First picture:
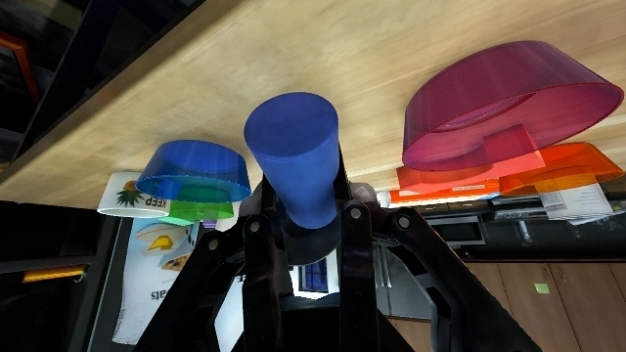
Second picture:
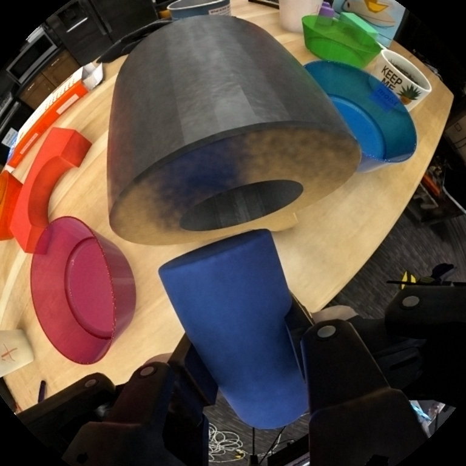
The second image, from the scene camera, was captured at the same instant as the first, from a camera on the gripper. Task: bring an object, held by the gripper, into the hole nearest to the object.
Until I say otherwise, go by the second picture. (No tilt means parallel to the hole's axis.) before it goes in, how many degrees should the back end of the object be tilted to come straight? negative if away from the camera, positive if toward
+13°
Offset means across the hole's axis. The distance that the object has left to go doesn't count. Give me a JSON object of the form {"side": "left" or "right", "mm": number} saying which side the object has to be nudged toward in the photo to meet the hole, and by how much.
{"side": "right", "mm": 12.3}
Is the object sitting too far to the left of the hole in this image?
Yes
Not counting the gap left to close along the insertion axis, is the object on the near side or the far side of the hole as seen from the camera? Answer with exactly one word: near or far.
far
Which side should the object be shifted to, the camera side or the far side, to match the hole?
The camera side, 3.9 mm.
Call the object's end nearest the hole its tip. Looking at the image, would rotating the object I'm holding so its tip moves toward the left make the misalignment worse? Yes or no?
Yes
